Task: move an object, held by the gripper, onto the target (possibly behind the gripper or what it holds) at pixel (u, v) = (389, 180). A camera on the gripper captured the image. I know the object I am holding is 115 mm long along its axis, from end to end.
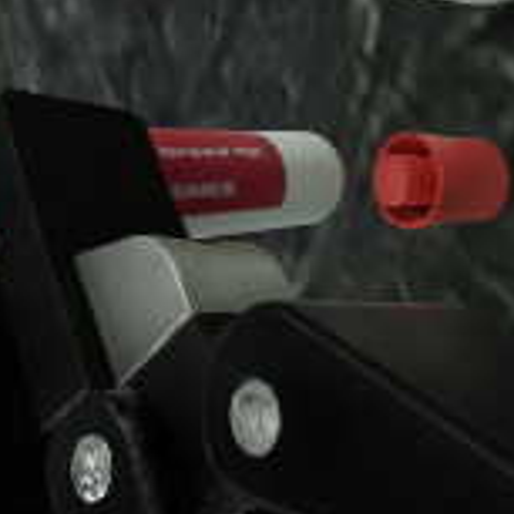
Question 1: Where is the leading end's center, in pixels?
(307, 177)
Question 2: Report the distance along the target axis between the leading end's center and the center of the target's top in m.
0.0137 m
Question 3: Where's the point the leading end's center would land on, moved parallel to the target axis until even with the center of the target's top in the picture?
(358, 177)
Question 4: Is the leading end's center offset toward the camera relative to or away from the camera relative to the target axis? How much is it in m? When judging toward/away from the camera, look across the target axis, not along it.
Away, 0.0084 m
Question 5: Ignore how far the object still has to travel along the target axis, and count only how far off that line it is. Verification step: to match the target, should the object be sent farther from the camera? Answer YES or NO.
NO
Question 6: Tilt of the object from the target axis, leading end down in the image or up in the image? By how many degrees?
Up, 1°
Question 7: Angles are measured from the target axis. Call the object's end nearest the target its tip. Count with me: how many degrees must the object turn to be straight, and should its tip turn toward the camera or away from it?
15 degrees, toward the camera.
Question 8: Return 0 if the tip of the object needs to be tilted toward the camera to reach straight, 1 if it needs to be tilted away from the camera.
0
